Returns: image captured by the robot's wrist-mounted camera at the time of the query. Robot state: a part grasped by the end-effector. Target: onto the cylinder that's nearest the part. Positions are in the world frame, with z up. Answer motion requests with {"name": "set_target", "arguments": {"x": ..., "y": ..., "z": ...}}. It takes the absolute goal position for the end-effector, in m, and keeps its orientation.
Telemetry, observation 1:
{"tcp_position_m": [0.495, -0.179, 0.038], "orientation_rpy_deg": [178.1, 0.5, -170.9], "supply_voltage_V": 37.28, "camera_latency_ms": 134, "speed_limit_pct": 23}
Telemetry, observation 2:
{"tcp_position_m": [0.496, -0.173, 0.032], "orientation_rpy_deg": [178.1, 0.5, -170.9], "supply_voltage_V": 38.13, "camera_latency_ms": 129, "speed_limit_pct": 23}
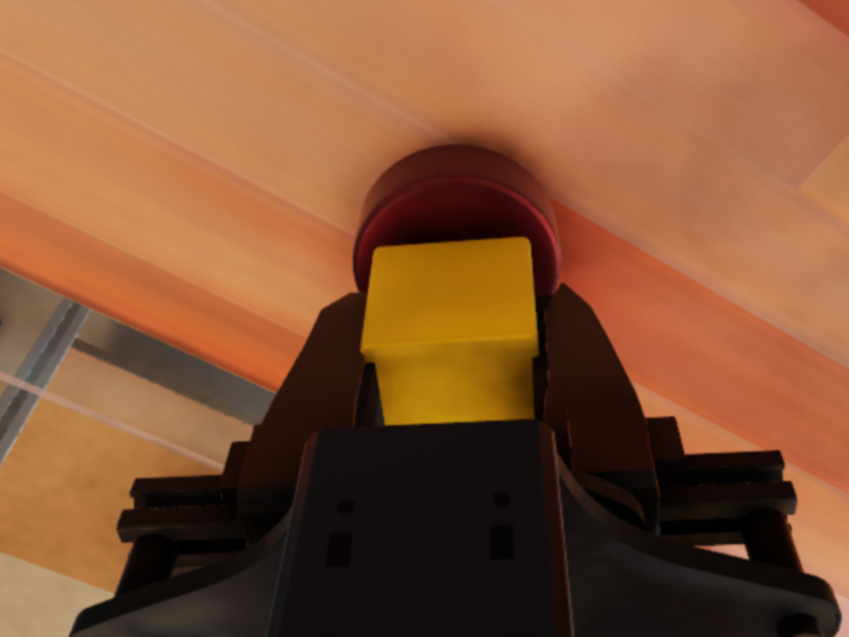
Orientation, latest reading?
[178.1, 0.5, -170.9]

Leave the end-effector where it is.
{"name": "set_target", "arguments": {"x": 0.496, "y": -0.173, "z": 0.032}}

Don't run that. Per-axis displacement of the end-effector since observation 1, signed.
[0.001, 0.006, -0.006]

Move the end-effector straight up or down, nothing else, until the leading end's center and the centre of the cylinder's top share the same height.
{"name": "set_target", "arguments": {"x": 0.496, "y": -0.173, "z": 0.027}}
